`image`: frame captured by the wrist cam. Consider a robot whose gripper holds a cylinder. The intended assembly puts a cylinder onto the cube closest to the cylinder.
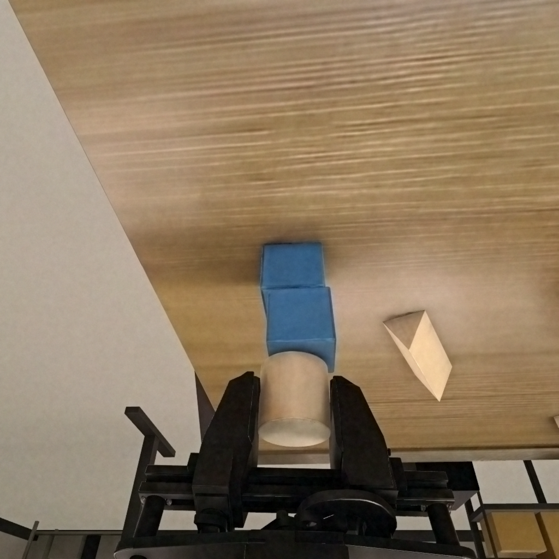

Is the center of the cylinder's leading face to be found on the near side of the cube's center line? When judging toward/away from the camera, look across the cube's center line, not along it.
No

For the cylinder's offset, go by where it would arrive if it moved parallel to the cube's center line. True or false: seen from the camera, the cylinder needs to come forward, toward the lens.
True

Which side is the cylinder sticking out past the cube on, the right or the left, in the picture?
left

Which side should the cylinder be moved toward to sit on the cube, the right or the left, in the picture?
right

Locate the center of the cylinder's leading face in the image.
(294, 368)

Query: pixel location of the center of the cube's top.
(302, 358)

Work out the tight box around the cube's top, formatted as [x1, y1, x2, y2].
[265, 339, 336, 375]

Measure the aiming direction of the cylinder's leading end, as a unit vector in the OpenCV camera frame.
[0.03, -0.75, 0.66]

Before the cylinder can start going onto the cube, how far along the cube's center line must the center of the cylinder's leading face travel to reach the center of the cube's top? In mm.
1.2 mm

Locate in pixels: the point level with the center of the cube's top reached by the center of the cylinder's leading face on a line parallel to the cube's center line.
(294, 365)

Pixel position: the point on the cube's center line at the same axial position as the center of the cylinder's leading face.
(302, 360)

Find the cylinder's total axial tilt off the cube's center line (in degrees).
1
